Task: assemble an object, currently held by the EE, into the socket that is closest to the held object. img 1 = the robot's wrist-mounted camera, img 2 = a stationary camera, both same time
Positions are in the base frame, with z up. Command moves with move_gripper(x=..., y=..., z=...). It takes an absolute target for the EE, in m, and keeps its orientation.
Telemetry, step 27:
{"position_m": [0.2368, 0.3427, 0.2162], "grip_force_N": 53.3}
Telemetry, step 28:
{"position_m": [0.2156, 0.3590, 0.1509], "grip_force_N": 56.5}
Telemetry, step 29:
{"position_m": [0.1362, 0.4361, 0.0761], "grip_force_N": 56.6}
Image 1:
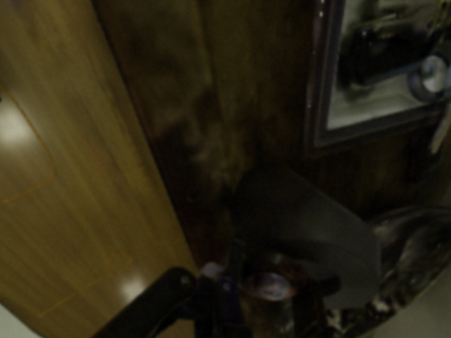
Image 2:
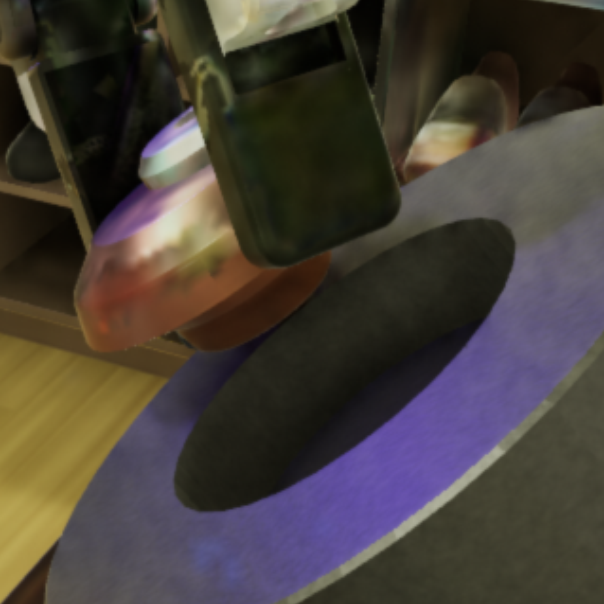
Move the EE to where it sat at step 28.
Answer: move_gripper(x=0.2156, y=0.3590, z=0.1509)

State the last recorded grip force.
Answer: 56.6 N

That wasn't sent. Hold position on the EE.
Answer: move_gripper(x=0.1362, y=0.4361, z=0.0761)
